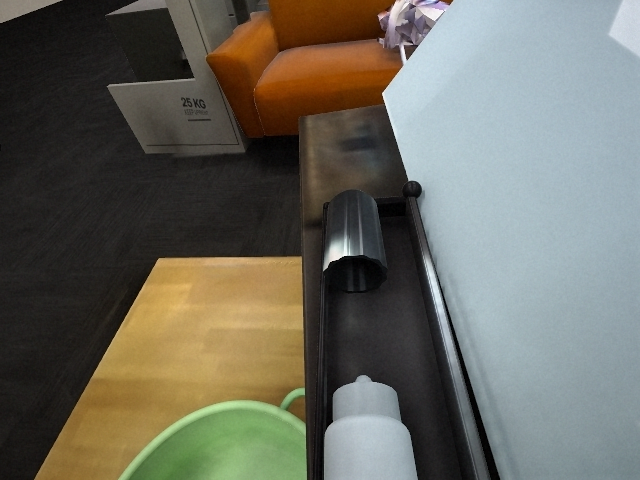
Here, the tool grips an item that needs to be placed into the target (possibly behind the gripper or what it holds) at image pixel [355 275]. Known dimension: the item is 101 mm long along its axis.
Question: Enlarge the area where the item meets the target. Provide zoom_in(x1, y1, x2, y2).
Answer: zoom_in(210, 180, 510, 480)
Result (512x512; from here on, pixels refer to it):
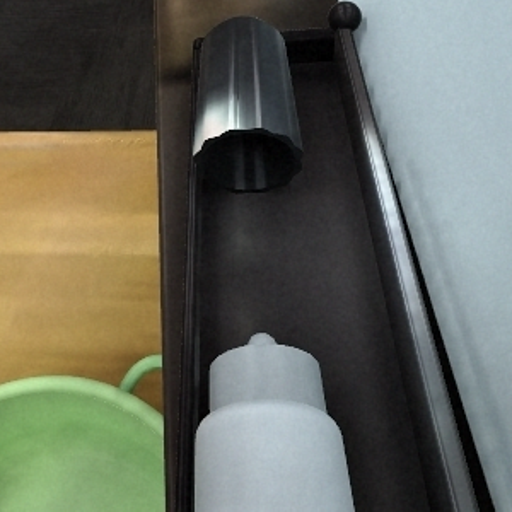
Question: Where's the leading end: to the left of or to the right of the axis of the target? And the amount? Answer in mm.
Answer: right, 0.8 mm
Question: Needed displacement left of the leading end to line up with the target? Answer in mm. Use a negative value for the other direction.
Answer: 0.8
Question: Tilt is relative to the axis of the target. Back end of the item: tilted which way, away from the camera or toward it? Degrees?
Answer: Toward the camera, 7°
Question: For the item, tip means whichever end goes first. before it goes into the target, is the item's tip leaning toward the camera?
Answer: no
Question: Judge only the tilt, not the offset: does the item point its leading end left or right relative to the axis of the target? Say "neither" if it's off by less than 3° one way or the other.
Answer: neither
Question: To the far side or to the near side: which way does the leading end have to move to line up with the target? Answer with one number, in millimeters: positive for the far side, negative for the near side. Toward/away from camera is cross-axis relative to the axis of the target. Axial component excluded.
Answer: -3.0
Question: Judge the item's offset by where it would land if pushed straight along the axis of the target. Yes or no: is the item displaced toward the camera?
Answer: No
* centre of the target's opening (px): x=248, y=163
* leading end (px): x=261, y=334
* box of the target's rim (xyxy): [202, 133, 294, 190]
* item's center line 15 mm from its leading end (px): x=270, y=456
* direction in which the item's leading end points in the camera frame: [0.03, -0.63, 0.77]
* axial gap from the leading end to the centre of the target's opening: 27.4 mm
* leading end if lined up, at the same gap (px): x=255, y=326
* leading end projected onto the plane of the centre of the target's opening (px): x=253, y=173
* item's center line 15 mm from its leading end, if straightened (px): x=268, y=461
